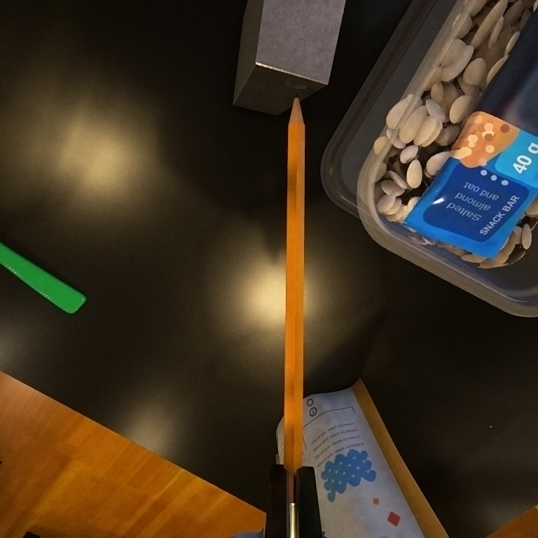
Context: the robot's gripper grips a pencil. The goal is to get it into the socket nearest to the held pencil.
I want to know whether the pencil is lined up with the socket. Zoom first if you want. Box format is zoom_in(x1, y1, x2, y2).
zoom_in(250, 50, 350, 150)
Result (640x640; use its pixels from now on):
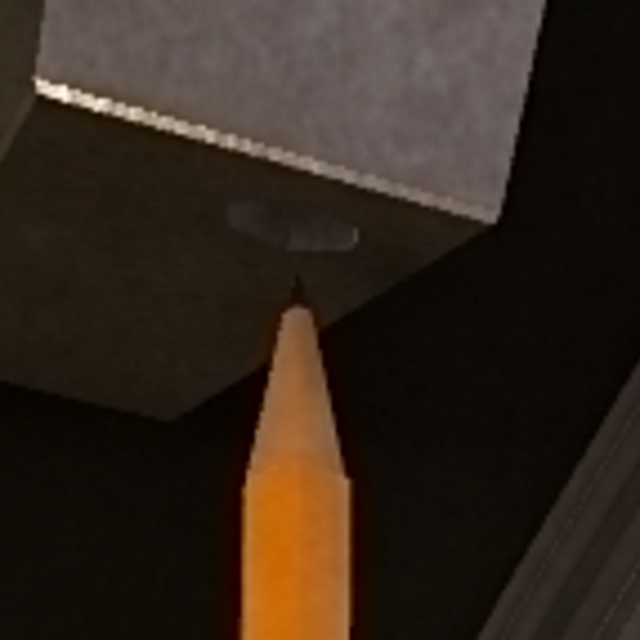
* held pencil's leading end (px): (298, 276)
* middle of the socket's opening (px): (291, 227)
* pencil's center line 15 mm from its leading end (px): (295, 482)
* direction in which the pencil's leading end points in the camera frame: [0.02, -0.99, 0.10]
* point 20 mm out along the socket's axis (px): (234, 545)
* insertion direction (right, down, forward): [0.18, -0.93, -0.31]
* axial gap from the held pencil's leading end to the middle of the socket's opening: 0.28 cm
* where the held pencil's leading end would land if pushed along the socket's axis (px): (306, 230)
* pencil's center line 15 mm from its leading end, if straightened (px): (254, 514)
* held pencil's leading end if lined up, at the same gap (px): (283, 272)
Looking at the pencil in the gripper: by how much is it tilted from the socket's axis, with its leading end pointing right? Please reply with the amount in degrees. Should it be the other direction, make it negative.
-9
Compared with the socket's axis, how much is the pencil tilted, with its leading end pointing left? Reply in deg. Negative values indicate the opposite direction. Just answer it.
9
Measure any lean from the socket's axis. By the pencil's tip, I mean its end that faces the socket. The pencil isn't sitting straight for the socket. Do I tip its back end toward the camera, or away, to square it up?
Away
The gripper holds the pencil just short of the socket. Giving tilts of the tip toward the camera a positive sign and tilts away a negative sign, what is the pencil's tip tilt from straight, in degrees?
-24°
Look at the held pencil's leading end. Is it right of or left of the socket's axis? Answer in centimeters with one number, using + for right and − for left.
0.10
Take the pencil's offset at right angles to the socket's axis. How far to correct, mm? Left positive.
1.0 mm
